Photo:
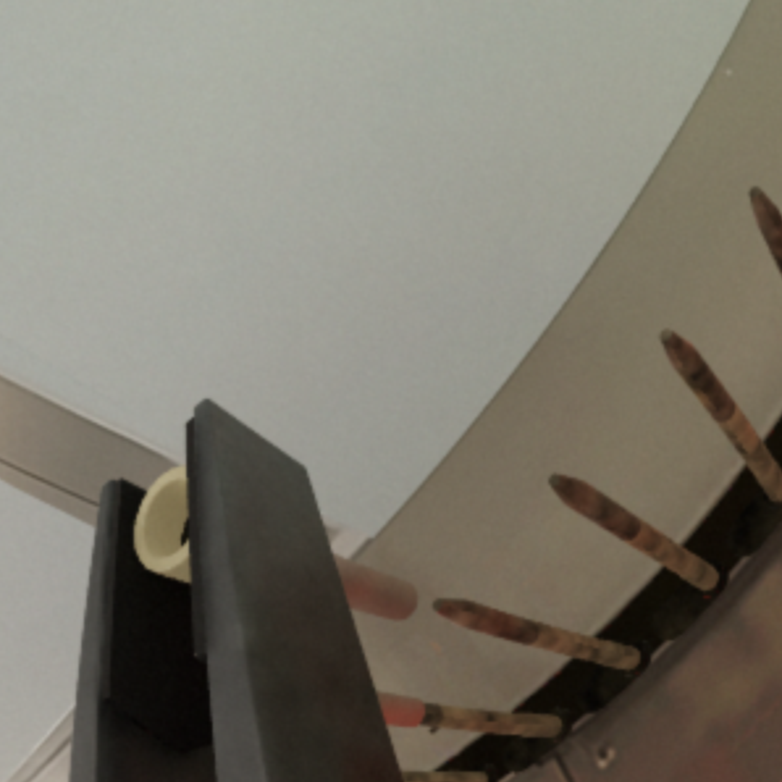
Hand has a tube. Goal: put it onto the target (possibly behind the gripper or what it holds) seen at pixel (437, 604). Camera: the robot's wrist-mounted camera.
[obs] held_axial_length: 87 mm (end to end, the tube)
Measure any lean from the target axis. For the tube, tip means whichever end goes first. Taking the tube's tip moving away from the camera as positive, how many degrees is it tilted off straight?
15°

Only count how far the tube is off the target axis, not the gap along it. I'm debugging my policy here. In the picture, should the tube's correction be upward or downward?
Upward
